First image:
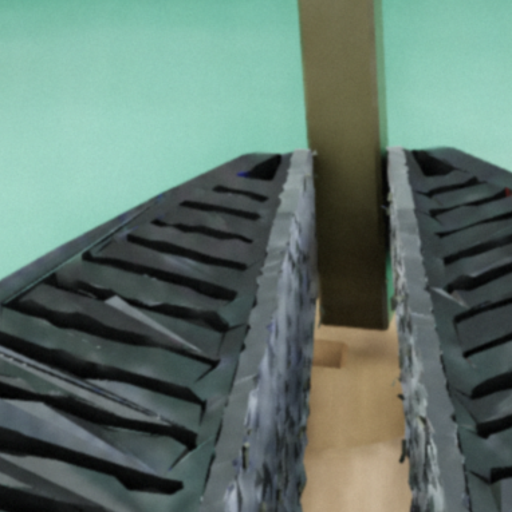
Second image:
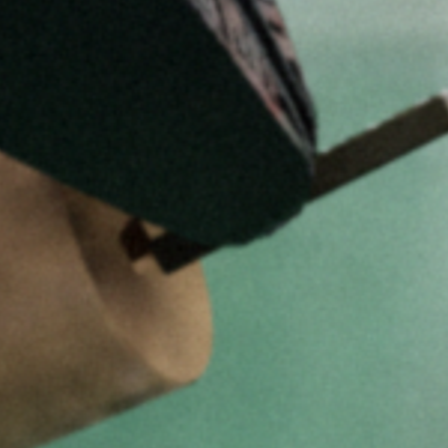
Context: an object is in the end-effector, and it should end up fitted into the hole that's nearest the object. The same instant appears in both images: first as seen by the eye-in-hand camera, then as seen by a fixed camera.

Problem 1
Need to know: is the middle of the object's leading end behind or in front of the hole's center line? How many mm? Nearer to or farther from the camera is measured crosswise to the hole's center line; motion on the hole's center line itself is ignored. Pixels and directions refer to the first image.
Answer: 1 mm behind
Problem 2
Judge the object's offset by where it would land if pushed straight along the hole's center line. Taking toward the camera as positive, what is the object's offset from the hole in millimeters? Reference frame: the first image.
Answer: -1 mm
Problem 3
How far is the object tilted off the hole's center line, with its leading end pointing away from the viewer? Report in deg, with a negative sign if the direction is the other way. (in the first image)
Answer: +2
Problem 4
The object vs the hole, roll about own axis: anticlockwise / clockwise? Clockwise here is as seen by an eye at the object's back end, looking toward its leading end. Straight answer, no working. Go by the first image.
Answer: Clockwise
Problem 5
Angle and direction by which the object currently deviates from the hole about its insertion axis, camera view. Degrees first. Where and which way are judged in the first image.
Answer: 11° clockwise
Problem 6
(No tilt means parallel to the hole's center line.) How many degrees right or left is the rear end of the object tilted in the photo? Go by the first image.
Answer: 9° left.
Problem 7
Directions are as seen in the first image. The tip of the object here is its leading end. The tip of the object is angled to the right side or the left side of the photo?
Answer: It is angled to the right side.
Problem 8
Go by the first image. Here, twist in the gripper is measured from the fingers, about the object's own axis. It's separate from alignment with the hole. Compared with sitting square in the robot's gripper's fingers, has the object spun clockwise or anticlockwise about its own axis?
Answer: Clockwise
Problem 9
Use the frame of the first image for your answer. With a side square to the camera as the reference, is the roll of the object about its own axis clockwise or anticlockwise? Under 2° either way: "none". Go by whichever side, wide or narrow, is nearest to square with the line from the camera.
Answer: Clockwise
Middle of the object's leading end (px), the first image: (358, 320)
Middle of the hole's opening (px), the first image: (307, 351)
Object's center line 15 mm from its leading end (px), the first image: (349, 160)
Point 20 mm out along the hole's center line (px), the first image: (329, 135)
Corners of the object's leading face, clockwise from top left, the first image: (329, 307), (396, 312), (388, 334), (318, 328)
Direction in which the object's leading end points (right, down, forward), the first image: [0.04, 0.94, 0.35]
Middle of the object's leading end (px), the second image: (160, 255)
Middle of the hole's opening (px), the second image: (137, 244)
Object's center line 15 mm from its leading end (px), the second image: (307, 181)
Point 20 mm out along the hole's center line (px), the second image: (329, 162)
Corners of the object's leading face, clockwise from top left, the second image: (145, 242), (158, 234), (176, 267), (163, 277)
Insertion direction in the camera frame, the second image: [-0.90, 0.38, 0.20]
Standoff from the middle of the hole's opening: 3 mm
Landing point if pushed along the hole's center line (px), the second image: (131, 267)
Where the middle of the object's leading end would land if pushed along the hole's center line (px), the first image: (354, 351)
